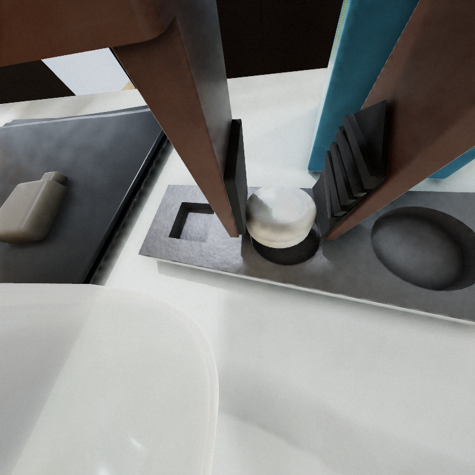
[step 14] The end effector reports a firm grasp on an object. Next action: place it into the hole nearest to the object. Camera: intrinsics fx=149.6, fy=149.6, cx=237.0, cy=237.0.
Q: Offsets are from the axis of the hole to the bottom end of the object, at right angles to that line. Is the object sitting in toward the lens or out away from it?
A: out
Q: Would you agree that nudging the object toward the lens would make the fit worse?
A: No
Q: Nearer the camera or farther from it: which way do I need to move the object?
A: Nearer the camera.
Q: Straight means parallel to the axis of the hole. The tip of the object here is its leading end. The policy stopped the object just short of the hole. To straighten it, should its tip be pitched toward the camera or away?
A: Its tip should be pitched away from the camera.
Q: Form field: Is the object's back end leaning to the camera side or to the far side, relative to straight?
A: The back end leans 13° to the far side.
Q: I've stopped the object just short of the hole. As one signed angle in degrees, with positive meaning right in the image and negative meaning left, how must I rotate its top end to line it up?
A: -4°
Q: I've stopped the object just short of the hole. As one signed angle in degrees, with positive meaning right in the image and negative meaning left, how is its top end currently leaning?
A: 4°
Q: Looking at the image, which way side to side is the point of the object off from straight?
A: Left
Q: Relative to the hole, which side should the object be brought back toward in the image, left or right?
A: Right
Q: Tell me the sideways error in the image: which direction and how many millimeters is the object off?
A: Left, 4.3 mm
